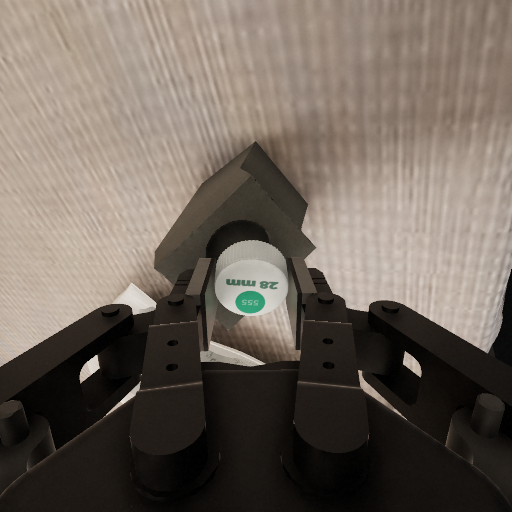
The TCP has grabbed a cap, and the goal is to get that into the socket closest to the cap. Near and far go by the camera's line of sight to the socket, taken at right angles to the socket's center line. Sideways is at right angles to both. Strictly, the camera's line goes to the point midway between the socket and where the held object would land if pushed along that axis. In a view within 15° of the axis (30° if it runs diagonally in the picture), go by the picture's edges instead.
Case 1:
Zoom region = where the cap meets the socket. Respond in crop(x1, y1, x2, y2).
crop(180, 170, 340, 330)
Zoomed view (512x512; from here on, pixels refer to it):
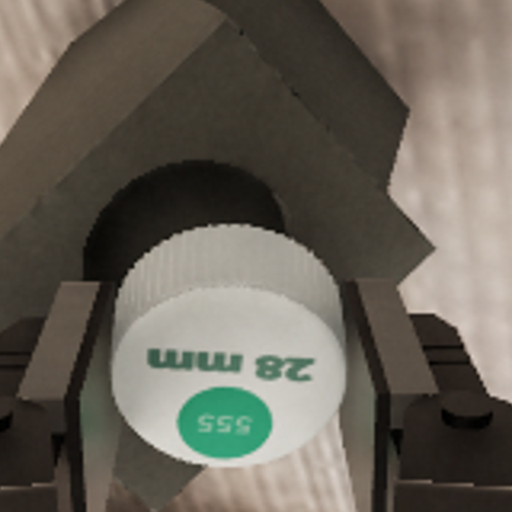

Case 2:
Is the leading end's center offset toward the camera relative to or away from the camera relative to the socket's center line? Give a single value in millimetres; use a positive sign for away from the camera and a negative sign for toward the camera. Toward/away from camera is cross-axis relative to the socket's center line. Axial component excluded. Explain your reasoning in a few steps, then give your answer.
Leading end at (228, 320), socket at (193, 269)
Gap along the axis ≈ 15.2 mm
Pushed straight in, it lands at (205, 283)
Its miss has a component of 18.1 px away from the camera
Scale that way ≈ 6.32 px/mm
Offset = 18.1 / 6.32 = 2.9 mm
=> 2.9

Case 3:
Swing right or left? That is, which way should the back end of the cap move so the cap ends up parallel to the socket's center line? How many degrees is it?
right, 18 degrees

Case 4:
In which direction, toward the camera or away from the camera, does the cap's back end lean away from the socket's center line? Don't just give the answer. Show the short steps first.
Leading end at (228, 320)
10 mm back along its center line: (229, 366)
If it were straight, that would be at (246, 348)
The difference has a component of 7.9 px away from the camera
At about 6.99 px/mm, that's 7.9 / 6.99 = 1.1 mm
Its back end leans asin(1.1 / 10) = 6° that way, so its leading end points toward the camera
=> away

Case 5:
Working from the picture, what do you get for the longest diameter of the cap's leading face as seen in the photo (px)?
229 px

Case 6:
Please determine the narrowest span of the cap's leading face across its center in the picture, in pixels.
185 px

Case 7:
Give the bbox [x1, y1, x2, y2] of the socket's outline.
[81, 160, 299, 372]

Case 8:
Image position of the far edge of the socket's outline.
(245, 354)

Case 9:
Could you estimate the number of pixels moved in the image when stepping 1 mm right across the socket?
6.9

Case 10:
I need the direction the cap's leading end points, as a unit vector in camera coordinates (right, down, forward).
[-0.02, -0.56, 0.83]

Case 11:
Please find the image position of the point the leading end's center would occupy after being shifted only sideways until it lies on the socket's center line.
(215, 305)
